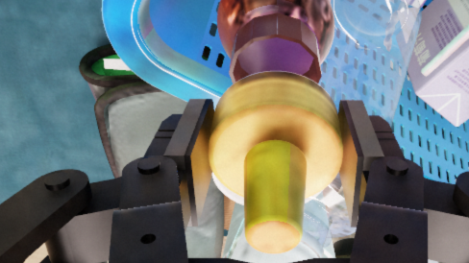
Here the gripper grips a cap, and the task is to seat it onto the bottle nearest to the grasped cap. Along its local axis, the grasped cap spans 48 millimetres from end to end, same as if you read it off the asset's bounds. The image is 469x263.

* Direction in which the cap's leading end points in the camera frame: [-0.01, -0.64, 0.77]
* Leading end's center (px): (276, 121)
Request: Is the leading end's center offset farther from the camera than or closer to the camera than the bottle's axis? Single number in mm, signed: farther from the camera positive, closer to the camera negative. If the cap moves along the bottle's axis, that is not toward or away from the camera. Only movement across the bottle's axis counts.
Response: -2.5
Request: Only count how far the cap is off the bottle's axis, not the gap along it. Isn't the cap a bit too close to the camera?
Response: Yes
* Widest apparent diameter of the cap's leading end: 123 px
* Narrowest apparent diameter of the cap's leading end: 96 px
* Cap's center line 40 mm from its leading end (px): (274, 214)
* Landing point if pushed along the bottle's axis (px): (276, 69)
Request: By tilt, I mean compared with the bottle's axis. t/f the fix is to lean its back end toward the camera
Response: false
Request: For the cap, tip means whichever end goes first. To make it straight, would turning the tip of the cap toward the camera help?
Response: Yes
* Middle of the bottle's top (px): (275, 74)
